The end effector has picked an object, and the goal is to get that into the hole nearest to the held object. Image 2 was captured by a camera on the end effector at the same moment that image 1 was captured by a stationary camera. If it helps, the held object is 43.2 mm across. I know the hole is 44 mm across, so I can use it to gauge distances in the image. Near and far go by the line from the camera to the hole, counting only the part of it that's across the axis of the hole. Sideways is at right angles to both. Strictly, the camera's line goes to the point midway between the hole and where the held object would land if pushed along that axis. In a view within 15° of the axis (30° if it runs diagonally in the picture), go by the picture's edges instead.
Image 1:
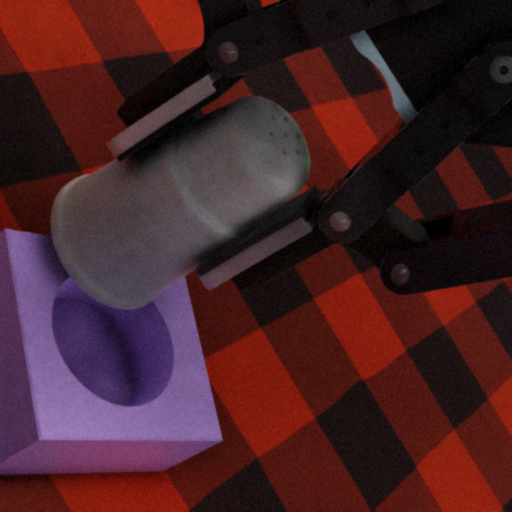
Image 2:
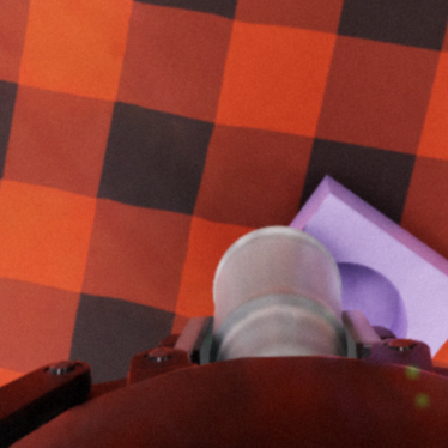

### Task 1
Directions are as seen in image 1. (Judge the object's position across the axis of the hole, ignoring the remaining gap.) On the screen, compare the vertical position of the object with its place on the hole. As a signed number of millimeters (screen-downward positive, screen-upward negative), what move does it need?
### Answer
+23.6 mm
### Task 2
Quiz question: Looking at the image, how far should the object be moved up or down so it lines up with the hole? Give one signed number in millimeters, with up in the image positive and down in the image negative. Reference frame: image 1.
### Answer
-23.6 mm
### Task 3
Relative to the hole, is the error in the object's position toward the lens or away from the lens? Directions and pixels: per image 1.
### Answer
Away from the lens
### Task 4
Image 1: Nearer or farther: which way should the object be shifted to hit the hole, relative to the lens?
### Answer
Nearer
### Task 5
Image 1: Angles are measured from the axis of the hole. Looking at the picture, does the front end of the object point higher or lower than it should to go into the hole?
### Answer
higher
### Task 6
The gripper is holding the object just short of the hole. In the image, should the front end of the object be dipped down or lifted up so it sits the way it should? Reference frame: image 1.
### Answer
down
